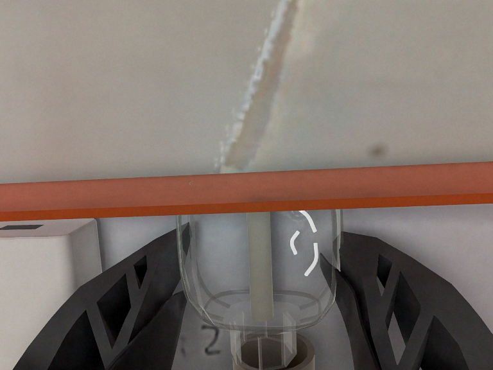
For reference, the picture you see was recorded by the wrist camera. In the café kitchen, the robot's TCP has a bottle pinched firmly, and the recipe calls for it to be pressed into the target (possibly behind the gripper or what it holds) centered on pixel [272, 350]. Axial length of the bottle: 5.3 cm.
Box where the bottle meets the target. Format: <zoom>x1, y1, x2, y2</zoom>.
<zoom>110, 150, 330, 370</zoom>
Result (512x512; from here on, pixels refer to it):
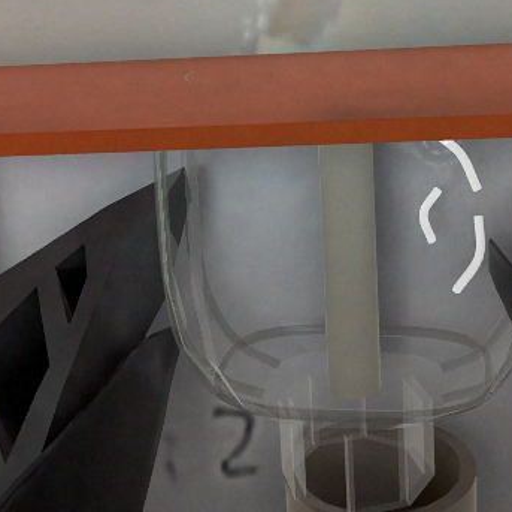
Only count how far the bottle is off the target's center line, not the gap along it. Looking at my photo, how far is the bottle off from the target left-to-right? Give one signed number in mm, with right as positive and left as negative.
-2.9 mm
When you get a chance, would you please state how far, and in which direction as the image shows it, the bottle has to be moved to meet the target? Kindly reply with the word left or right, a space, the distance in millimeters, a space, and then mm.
right 2.9 mm
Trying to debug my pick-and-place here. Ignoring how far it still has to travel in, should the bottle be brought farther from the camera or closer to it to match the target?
Farther
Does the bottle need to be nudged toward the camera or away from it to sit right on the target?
Away from it
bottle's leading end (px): (357, 472)
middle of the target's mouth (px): (379, 465)
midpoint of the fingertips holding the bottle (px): (352, 229)
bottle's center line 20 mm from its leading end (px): (351, 326)
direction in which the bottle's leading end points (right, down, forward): [0.04, 0.99, 0.16]
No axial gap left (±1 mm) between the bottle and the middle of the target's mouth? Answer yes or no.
yes
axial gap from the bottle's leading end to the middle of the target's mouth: 0.2 mm
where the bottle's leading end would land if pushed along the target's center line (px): (357, 473)
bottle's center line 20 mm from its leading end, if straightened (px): (351, 326)
